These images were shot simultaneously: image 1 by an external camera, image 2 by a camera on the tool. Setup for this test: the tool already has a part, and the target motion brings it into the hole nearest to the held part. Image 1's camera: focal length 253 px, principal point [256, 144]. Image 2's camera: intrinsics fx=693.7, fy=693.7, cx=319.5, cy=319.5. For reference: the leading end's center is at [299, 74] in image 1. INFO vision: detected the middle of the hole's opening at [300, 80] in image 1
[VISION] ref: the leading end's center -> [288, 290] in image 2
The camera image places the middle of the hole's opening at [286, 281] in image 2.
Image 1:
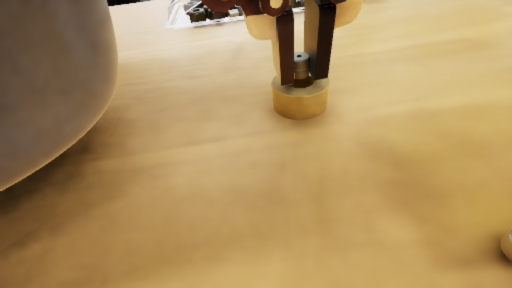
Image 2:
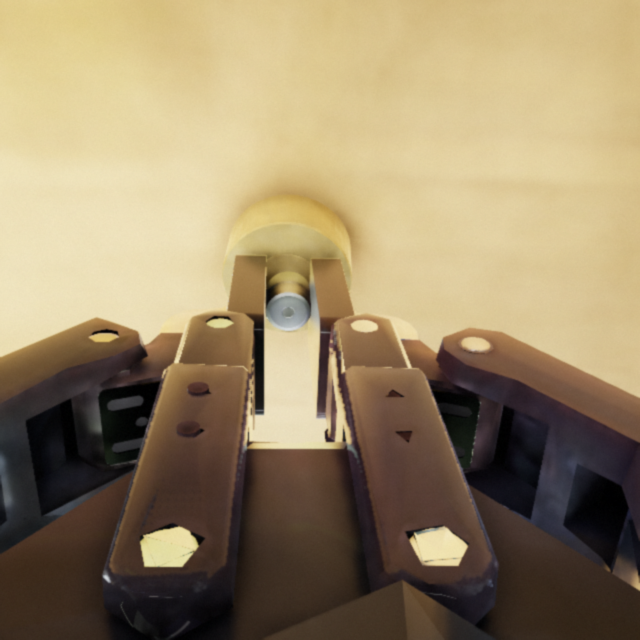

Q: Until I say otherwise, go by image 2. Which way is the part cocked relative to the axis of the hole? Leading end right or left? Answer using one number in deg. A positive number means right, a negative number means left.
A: -2
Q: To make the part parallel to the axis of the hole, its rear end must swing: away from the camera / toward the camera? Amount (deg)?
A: away, 5 degrees
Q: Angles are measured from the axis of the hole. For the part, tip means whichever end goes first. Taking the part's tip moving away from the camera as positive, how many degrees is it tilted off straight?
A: 5°
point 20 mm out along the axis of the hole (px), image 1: [301, 44]
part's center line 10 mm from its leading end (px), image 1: [299, 56]
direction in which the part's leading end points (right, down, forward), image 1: [0.13, 0.67, 0.73]
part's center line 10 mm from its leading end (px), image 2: [288, 311]
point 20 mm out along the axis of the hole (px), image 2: [282, 330]
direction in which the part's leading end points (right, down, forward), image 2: [-0.04, -0.51, 0.86]
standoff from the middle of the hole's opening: 4 mm
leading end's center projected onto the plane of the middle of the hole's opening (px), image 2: [289, 281]
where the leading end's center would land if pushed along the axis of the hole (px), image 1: [299, 81]
